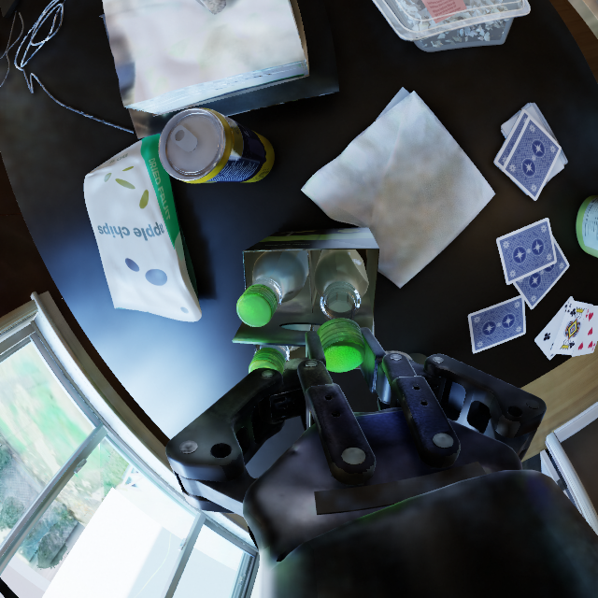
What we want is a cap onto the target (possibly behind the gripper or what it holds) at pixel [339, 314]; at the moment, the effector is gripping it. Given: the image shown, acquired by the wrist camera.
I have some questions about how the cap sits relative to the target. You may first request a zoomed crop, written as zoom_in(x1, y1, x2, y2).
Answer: zoom_in(290, 280, 390, 380)
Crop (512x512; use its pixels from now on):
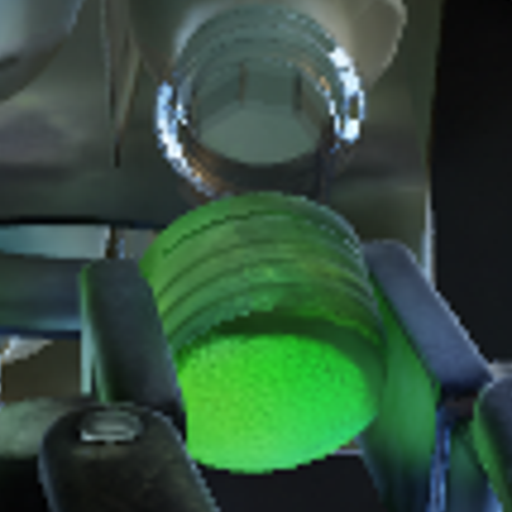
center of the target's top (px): (256, 173)
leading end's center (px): (248, 279)
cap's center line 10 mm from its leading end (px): (263, 345)
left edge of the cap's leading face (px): (131, 289)
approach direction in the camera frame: [0.15, -0.37, 0.92]
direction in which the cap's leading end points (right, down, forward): [-0.06, -0.60, 0.80]
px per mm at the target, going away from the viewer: 7.2
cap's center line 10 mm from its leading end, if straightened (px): (245, 325)
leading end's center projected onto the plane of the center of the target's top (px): (254, 177)
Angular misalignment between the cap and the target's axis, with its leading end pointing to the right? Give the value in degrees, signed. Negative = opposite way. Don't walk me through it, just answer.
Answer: -12
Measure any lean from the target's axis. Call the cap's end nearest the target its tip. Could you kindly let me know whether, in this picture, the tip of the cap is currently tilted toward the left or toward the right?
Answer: The tip is tilted toward the left.
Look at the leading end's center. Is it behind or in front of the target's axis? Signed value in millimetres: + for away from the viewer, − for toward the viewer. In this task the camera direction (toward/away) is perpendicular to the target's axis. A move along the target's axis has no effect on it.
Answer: 1
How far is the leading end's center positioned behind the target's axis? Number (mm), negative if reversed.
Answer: 1
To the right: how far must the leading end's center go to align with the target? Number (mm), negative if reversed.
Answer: 0
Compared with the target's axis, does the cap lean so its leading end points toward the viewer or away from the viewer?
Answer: toward
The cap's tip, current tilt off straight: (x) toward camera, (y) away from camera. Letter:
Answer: x
